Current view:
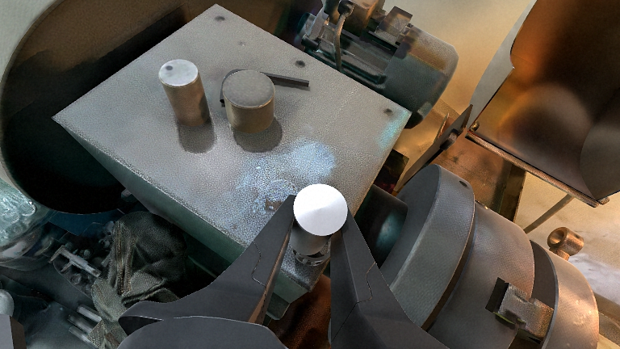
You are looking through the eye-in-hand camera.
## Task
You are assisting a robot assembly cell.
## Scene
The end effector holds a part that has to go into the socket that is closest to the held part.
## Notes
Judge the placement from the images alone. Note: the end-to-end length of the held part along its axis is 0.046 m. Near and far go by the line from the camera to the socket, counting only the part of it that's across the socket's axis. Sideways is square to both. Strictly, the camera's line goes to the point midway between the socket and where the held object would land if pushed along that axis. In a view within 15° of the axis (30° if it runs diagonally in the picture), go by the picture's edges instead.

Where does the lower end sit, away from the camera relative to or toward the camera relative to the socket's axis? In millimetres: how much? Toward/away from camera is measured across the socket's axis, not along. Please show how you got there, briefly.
Lower end at [307, 236], socket at [314, 239]
Gap along the axis ≈ 6.4 mm
Pushed straight in, it lands at [305, 239]
Its miss has a component of 5.0 px toward the camera
Scale that way ≈ 1.76 px/mm
Offset = 5.0 / 1.76 = 2.8 mm
=> Toward, 2.8 mm

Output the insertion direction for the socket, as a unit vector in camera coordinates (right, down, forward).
[-0.14, 0.45, 0.88]

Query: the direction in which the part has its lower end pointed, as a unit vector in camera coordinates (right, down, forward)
[-0.12, 0.44, 0.89]

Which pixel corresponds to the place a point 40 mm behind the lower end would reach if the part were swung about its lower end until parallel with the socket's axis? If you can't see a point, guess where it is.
[320, 211]
